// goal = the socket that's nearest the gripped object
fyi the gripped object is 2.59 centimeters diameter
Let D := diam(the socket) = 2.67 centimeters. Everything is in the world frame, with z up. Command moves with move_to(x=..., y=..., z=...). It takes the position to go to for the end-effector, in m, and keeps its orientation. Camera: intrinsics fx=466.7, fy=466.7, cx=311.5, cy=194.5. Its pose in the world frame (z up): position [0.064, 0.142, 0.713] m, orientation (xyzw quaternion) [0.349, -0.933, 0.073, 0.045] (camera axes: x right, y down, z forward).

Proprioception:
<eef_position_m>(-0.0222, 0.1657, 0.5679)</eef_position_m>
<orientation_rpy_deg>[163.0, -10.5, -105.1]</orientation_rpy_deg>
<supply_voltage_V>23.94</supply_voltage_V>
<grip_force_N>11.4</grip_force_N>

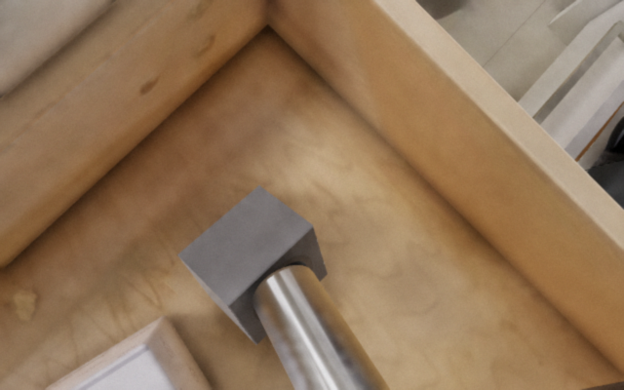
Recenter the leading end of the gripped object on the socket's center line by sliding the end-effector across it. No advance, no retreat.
move_to(x=-0.0297, y=0.1658, z=0.5570)
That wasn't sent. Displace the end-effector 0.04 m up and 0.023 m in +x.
move_to(x=0.0008, y=0.1657, z=0.6079)
